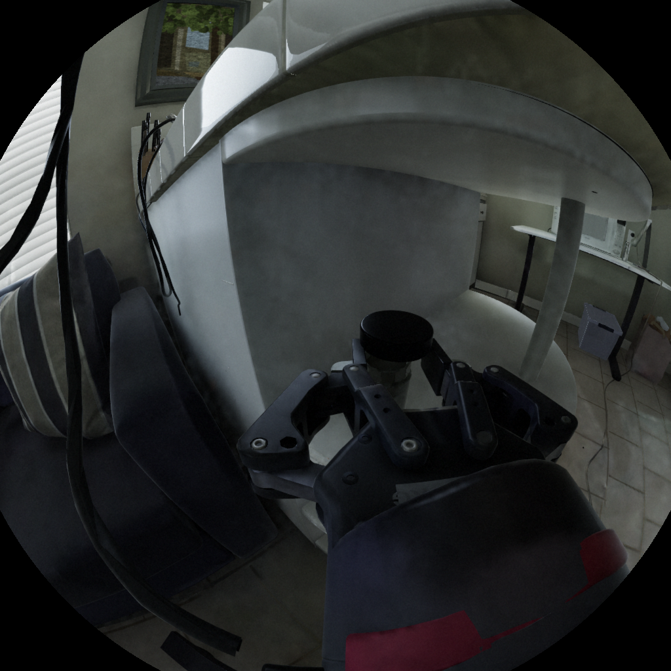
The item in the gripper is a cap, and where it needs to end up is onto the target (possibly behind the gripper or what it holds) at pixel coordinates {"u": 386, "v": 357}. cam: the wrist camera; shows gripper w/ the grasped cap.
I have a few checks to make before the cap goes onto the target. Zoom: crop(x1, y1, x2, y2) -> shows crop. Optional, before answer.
crop(300, 280, 470, 450)
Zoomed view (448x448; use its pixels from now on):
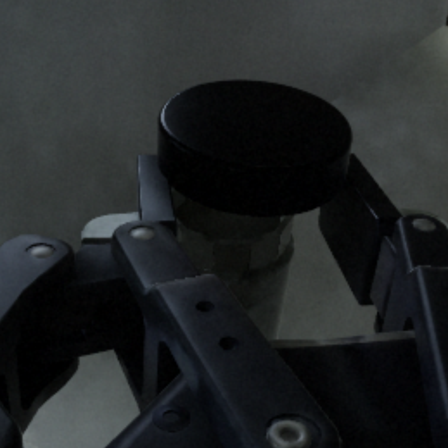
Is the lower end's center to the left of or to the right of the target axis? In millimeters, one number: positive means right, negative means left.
4.9
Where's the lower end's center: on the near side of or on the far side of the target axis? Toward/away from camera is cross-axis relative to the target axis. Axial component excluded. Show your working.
Lower end at [251, 163], target at [229, 203]
Gap along the axis ≈ 31.9 mm
Pushed straight on, it lands at [239, 265]
Its miss has a component of 60.1 px to the near side
Scale that way ≈ 2.16 px/mm
Offset = 60.1 / 2.16 = 27.8 mm
Final answer: Near side
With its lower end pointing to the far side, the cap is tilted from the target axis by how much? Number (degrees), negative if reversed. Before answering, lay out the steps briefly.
If it were straight, the cap would be seen about 59° from end-on
It's seen about 60° from end-on
Its upper end leans 60 - 59 = 1° to the far side, so its lower end points to the near side
Final answer: -1
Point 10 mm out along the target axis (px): [231, 175]
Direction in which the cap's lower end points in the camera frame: [0.02, 0.87, 0.49]
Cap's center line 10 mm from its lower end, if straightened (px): [255, 126]
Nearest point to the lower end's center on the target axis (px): [237, 108]
